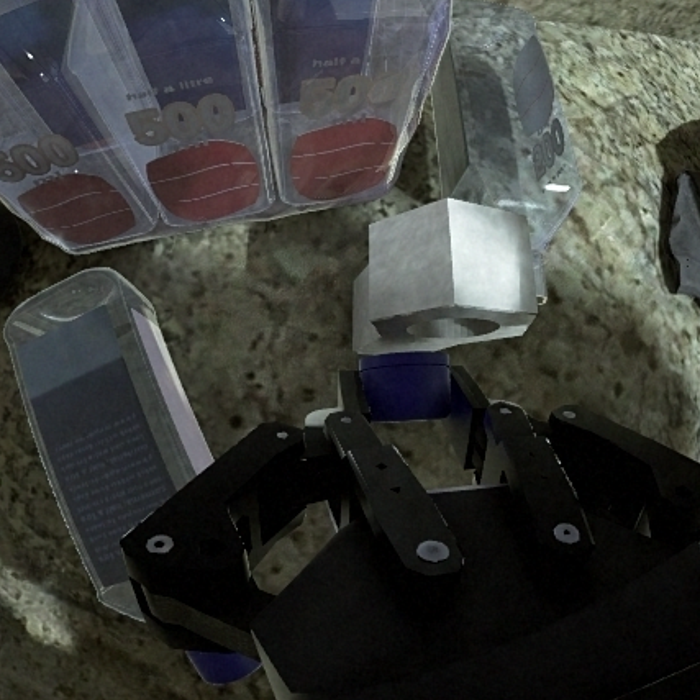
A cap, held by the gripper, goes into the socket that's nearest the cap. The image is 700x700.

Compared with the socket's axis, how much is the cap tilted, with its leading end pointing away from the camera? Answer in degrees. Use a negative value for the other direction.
-1

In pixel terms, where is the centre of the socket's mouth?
[453, 329]

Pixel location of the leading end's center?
[403, 358]

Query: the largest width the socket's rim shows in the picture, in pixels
93 px

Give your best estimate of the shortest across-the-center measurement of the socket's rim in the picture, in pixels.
20 px

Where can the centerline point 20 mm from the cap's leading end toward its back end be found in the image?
[406, 415]

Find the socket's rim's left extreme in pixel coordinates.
[406, 330]

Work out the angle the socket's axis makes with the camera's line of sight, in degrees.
78°

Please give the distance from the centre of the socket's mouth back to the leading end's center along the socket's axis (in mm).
10.3 mm

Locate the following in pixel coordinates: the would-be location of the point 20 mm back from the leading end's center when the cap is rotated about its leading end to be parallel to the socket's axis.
[403, 415]

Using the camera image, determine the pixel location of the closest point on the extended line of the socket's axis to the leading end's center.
[454, 358]

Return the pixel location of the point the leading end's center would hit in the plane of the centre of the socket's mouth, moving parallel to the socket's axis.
[403, 330]

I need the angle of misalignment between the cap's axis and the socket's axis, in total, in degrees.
3°
